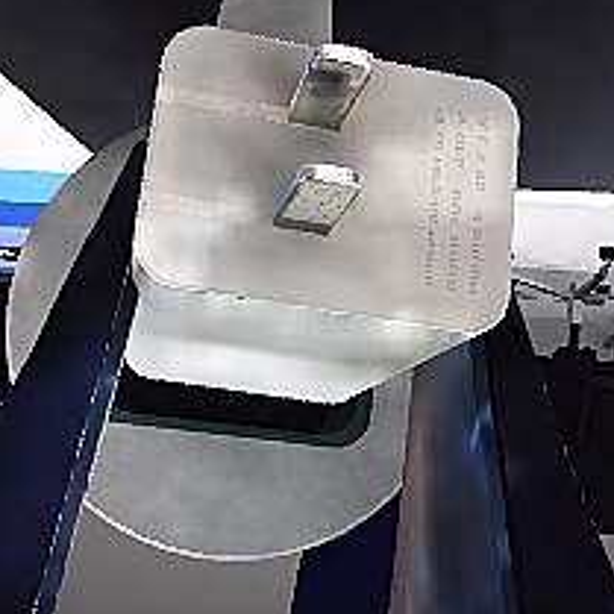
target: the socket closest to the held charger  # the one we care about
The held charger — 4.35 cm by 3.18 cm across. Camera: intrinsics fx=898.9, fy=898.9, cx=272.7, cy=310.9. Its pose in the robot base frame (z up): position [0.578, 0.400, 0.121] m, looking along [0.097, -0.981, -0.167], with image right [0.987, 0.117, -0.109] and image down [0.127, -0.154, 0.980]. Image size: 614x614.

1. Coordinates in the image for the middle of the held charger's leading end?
(251, 306)
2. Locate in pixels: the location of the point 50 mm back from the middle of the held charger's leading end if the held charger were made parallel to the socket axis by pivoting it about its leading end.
(287, 245)
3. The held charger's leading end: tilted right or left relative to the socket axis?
left
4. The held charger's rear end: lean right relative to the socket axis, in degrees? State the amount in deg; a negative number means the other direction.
+3
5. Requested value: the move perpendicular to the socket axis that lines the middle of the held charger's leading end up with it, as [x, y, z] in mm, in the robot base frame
[-1.1, 0.0, 2.6]
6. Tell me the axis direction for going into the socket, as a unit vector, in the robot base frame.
[0.00, -1.00, 0.00]
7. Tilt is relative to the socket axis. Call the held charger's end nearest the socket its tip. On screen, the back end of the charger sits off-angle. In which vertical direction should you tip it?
Down
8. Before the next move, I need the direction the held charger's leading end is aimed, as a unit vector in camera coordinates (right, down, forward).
[-0.17, 0.22, 0.96]
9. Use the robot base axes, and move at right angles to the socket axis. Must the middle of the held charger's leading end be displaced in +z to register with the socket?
yes
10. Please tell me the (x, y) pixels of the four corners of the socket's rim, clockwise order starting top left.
(124, 213), (374, 247), (356, 439), (96, 408)
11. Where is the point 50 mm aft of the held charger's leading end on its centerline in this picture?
(309, 221)
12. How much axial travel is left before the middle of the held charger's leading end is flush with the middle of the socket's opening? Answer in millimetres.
Can't tell exactly from nearly end-on: probably 0 to 15 mm. A side view would help.
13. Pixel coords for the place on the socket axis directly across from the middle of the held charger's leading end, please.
(243, 319)
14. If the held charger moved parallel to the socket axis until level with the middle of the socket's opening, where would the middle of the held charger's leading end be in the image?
(247, 313)
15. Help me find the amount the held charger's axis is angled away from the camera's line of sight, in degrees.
16 deg
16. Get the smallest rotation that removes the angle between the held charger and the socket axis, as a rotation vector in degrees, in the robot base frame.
[4, 0, 3]
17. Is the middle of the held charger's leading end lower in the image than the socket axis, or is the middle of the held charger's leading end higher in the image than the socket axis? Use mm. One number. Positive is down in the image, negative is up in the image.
-2.4
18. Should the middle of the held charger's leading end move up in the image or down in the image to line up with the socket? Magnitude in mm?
down, 2.4 mm
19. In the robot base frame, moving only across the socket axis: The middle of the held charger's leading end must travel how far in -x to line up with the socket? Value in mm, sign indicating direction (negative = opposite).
+1.1
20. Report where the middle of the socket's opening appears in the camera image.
(239, 325)
